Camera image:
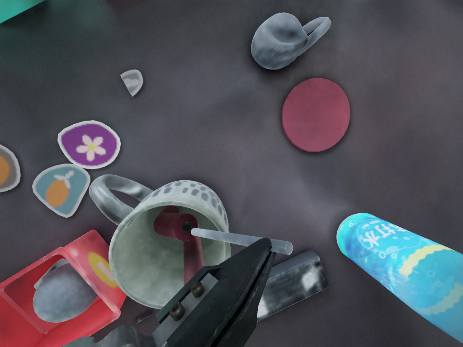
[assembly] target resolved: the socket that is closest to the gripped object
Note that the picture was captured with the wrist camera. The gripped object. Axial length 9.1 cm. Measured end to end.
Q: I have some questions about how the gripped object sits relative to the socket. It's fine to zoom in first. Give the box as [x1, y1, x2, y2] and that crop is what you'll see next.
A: [140, 170, 240, 270]
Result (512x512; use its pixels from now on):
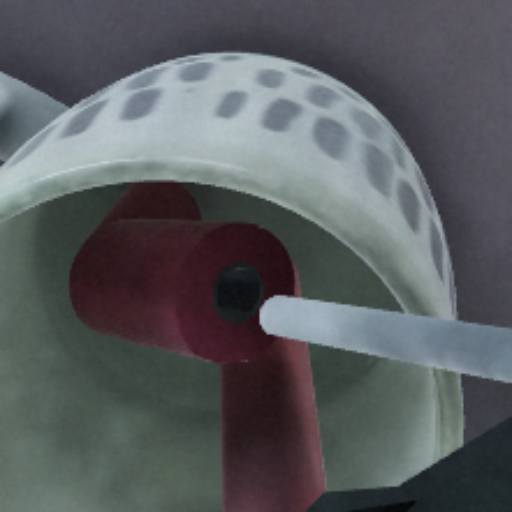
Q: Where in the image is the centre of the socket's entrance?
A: (238, 292)
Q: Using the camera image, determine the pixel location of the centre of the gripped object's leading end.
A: (274, 314)
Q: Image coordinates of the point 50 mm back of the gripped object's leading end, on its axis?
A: (480, 350)
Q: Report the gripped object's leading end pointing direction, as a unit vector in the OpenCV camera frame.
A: [-0.68, 0.13, 0.72]
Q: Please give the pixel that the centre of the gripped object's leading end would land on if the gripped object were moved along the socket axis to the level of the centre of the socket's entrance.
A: (247, 310)
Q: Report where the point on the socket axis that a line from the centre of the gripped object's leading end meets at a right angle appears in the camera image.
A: (264, 296)
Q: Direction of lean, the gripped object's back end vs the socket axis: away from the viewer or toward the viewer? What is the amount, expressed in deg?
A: Toward, 1°
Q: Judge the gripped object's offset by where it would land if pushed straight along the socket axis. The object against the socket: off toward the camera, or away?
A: away
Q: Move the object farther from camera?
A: No
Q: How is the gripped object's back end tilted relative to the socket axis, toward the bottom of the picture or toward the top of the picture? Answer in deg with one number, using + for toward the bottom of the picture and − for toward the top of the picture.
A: 0
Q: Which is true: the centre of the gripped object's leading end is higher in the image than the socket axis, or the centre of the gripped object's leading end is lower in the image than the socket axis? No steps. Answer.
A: Lower
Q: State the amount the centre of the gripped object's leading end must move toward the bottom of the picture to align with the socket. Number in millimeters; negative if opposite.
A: -3
